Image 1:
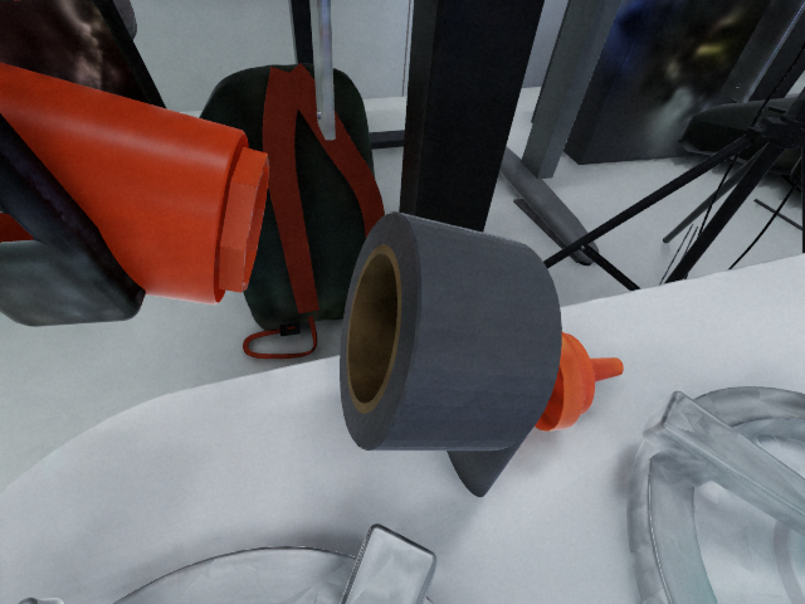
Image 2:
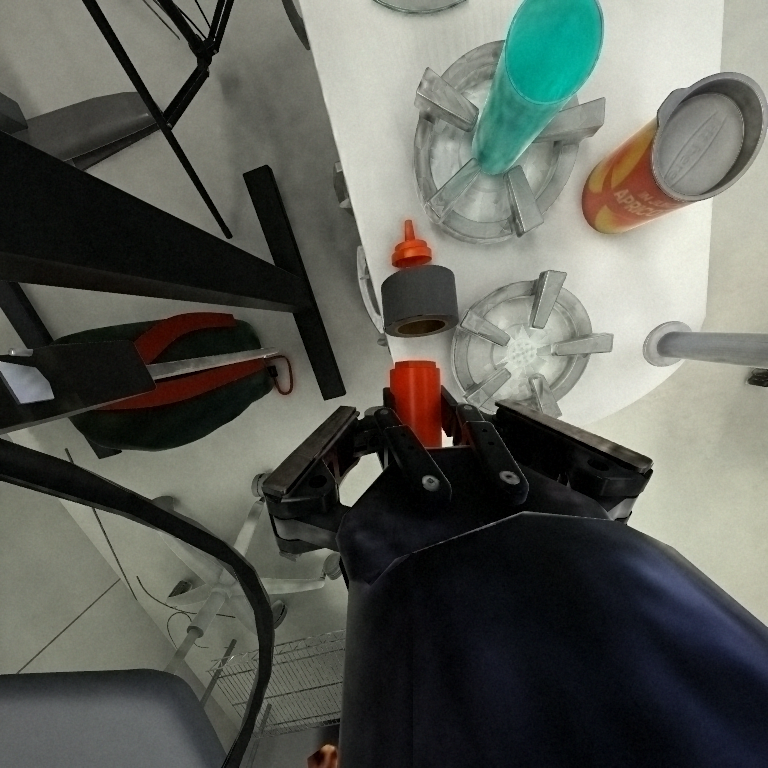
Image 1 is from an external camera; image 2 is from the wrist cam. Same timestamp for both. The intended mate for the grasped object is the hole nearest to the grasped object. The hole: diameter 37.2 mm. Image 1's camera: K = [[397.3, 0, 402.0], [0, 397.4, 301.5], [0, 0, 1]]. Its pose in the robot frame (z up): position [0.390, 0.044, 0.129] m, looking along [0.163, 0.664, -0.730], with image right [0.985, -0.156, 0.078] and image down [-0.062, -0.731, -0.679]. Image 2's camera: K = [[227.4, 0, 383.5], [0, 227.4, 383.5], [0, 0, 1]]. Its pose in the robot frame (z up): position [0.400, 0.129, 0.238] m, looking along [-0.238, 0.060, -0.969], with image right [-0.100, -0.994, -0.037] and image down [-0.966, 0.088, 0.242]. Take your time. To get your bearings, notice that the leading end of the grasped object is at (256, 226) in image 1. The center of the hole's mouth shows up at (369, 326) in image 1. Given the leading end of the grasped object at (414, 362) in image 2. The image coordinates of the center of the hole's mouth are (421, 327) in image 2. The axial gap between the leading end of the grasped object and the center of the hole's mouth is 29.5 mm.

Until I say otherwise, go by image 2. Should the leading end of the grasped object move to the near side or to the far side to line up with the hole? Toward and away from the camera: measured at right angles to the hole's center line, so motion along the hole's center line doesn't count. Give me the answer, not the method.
Far side
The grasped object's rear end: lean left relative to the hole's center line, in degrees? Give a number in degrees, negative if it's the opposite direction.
5.0
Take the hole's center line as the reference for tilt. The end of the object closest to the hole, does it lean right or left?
It leans right.
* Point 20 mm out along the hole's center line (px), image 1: (287, 317)
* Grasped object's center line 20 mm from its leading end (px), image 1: (149, 202)
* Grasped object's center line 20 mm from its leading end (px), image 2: (414, 390)
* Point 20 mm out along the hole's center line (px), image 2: (423, 352)
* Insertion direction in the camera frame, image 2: [-0.09, -0.99, 0.05]
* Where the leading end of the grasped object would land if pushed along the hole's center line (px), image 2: (410, 322)
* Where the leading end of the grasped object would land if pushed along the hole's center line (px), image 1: (387, 252)
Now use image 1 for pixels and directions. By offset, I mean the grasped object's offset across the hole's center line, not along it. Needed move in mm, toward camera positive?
-5 mm
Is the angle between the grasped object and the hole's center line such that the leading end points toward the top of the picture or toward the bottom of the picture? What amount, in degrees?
2.2° down
